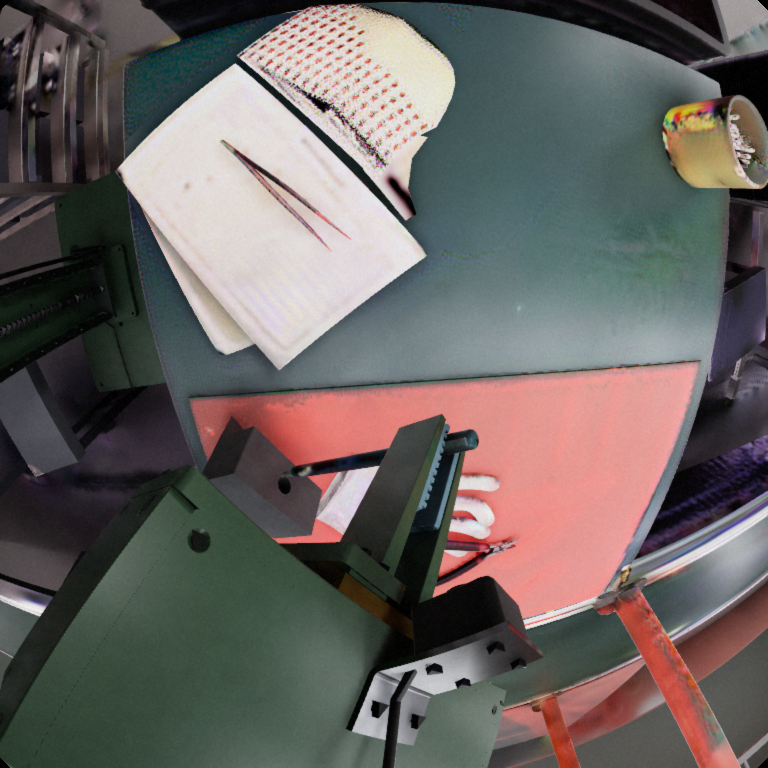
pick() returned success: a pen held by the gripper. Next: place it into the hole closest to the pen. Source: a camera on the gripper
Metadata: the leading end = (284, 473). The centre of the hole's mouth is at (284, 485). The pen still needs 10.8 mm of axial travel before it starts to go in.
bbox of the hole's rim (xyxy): [278, 476, 290, 494]
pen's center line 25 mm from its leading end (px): (305, 470)
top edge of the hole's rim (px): (282, 476)
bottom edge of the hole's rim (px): (286, 494)
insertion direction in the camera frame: [-0.87, 0.30, 0.40]
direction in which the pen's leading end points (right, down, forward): [-0.74, 0.26, 0.62]
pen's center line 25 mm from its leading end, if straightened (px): (312, 466)
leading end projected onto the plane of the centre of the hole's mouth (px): (272, 476)
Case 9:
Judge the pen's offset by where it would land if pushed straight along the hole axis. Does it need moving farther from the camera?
Yes.
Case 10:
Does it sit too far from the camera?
No.
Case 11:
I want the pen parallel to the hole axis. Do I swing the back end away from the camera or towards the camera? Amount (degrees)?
14.8 deg away
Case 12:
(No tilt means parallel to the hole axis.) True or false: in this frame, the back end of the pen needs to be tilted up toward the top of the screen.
True
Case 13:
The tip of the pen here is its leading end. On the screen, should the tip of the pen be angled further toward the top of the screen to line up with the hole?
No
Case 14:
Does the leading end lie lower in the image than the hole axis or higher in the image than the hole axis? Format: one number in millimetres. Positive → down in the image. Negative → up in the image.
-8
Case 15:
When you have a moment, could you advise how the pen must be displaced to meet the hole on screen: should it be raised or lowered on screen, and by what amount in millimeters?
Lowered, 8 mm
